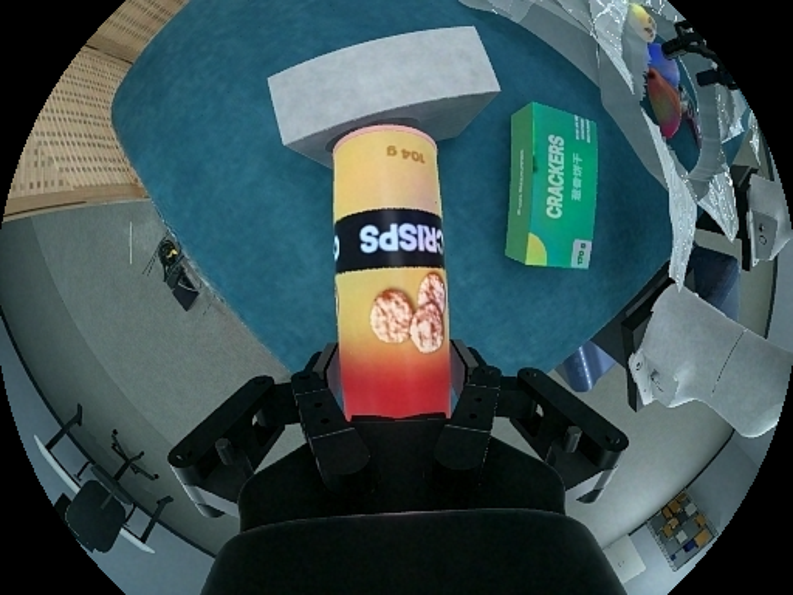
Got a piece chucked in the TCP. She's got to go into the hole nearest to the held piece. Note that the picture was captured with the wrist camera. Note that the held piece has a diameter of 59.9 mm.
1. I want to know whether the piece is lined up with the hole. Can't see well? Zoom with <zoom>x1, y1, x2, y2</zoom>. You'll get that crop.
<zoom>130, 10, 580, 460</zoom>
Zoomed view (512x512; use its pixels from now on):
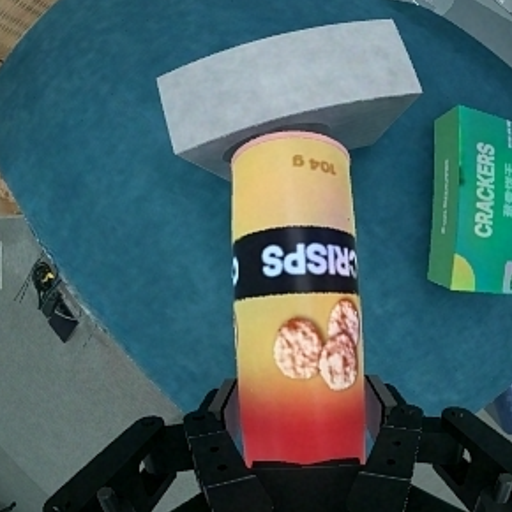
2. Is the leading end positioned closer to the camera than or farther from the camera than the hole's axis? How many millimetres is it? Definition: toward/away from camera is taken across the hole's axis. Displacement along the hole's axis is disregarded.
Unclear from this view: somewhere between 23.0 mm closer and 6.0 mm closer. I'd look again from closer, or from another side.
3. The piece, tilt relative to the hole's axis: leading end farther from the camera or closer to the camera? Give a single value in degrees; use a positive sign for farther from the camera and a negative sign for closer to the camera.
20
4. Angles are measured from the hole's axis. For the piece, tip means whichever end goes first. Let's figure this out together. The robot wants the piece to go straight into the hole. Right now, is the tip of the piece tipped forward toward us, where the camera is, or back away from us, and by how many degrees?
Back away from us, 20 degrees.
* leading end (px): (290, 163)
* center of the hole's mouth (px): (276, 144)
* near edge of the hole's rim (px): (271, 128)
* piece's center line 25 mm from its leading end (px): (292, 207)
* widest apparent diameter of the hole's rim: 112 px
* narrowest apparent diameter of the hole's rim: 28 px
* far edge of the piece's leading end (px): (293, 188)
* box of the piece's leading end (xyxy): [231, 130, 349, 188]
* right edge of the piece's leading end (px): (349, 159)
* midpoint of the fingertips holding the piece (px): (301, 397)
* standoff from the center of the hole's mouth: 17.8 mm
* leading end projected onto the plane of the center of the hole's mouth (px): (281, 132)
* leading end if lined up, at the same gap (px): (284, 171)
